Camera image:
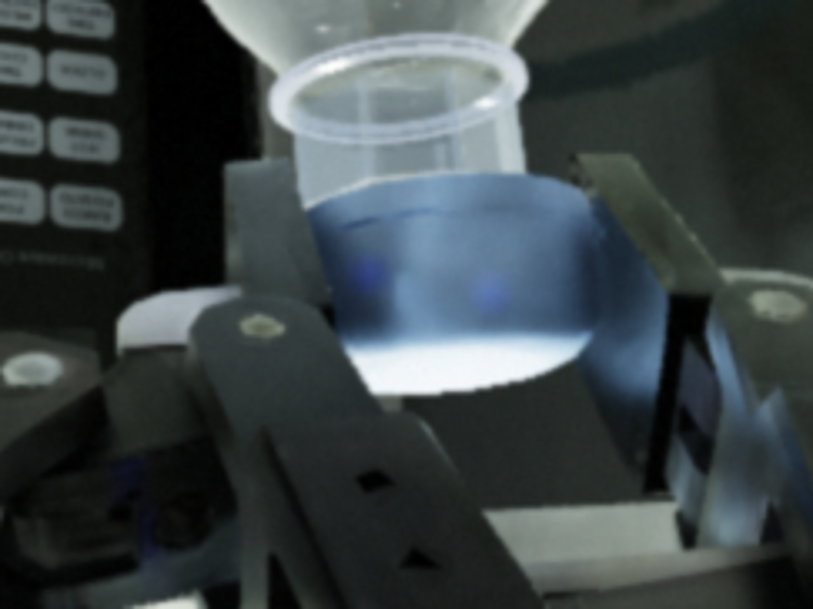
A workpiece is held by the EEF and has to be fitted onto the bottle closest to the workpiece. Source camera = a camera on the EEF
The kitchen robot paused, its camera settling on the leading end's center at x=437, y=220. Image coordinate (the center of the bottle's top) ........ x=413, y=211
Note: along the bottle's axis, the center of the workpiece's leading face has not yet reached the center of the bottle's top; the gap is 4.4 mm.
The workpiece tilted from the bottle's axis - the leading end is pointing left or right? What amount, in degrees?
right, 1°

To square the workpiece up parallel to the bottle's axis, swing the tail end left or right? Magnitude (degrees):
right, 1°

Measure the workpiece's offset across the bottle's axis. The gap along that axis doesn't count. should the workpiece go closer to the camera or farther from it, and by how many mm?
farther from the camera, 9.9 mm

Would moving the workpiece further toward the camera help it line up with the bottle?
No
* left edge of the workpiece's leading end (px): x=285, y=234
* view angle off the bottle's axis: 73°
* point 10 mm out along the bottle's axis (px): x=421, y=296
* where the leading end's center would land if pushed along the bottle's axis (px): x=433, y=181
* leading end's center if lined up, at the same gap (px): x=417, y=248
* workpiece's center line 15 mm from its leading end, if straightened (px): x=451, y=358
